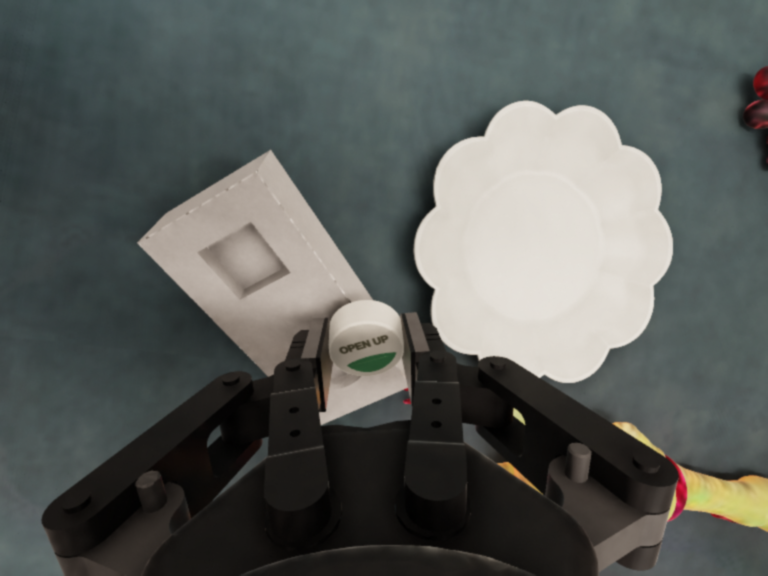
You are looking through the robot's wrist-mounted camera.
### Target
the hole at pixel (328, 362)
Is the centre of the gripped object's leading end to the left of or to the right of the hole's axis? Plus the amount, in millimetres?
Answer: right, 16.6 mm
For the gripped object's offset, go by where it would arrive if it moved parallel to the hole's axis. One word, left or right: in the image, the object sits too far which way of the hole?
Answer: right
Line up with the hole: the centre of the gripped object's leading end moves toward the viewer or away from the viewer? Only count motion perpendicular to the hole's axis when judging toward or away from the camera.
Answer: away
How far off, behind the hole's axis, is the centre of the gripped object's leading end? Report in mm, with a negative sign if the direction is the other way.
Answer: -26.4
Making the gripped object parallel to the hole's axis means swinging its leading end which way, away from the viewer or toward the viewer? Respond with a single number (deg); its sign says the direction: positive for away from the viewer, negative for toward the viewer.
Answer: 4.1
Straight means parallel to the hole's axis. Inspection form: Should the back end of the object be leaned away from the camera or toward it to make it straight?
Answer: The back end should be leaned 4.1° toward the camera.
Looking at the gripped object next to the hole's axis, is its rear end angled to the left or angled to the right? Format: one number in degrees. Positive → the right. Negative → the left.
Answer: -0.2
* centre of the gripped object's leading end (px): (365, 328)
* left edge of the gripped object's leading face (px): (329, 328)
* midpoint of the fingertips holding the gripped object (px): (366, 342)
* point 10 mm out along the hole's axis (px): (327, 377)
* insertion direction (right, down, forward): [-0.06, -0.53, 0.84]
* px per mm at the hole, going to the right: 2.1
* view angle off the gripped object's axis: 41.7°
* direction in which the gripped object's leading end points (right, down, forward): [-0.06, -0.59, 0.81]
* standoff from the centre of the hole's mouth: 7.8 mm
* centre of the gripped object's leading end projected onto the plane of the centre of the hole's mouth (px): (365, 317)
